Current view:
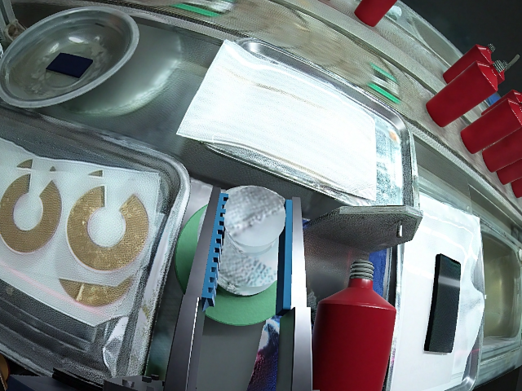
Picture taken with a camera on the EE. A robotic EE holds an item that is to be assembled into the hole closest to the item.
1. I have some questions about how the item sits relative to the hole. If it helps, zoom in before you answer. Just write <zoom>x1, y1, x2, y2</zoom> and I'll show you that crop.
<zoom>120, 110, 390, 380</zoom>
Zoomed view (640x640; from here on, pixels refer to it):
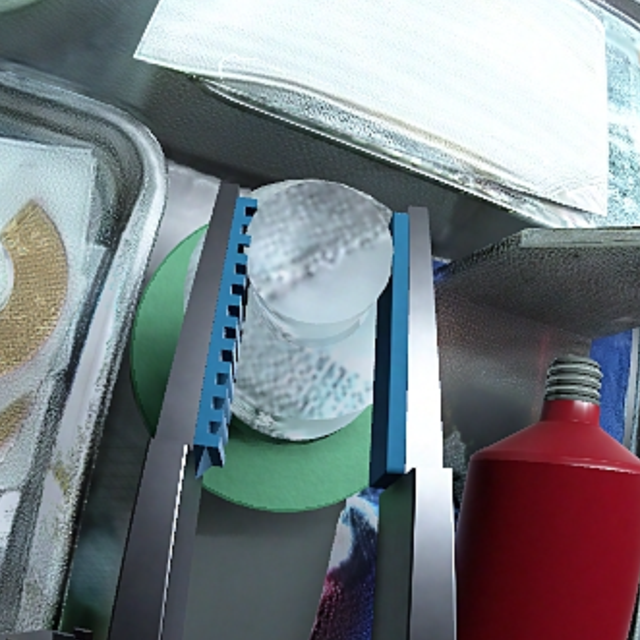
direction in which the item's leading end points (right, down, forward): [-0.09, 0.39, 0.91]

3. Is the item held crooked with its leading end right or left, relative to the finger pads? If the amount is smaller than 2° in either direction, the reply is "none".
none
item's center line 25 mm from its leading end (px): (299, 338)
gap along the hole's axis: 9.3 mm

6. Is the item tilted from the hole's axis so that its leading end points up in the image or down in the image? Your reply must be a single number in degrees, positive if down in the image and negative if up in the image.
+8

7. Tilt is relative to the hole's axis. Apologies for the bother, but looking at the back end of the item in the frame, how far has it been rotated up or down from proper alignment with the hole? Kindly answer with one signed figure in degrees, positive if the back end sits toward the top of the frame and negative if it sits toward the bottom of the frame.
+8°
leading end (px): (296, 351)
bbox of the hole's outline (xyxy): [199, 267, 375, 445]
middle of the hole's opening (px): (290, 355)

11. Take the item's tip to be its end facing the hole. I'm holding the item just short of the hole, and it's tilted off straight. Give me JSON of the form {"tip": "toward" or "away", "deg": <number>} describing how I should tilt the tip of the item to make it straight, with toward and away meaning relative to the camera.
{"tip": "toward", "deg": 11}

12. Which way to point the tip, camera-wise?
Toward the camera.
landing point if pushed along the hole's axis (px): (289, 354)
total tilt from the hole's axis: 14°
